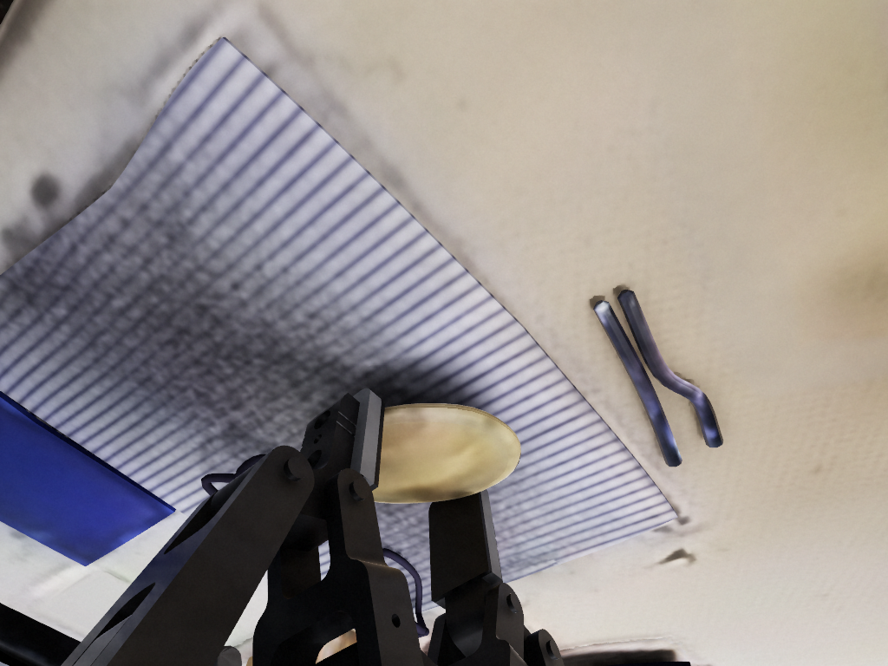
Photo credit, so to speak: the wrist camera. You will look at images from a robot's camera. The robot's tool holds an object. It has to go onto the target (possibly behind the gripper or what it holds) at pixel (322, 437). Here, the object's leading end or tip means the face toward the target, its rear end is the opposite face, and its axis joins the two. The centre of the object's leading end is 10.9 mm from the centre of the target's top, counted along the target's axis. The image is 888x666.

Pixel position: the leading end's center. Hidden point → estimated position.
(413, 450)
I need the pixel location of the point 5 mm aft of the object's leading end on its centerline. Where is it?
(410, 463)
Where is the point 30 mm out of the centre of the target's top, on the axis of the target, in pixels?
(296, 505)
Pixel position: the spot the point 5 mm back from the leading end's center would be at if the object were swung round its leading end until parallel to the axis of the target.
(411, 461)
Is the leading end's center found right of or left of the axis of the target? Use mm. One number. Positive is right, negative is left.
32.0
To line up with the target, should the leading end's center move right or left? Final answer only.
left
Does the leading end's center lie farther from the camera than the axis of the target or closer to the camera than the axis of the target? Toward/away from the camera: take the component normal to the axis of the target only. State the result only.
closer
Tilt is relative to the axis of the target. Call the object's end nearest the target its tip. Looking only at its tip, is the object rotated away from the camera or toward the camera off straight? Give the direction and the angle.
Toward the camera, 9°
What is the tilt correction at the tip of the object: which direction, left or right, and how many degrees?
Left, 3°
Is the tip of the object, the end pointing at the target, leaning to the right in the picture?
Yes
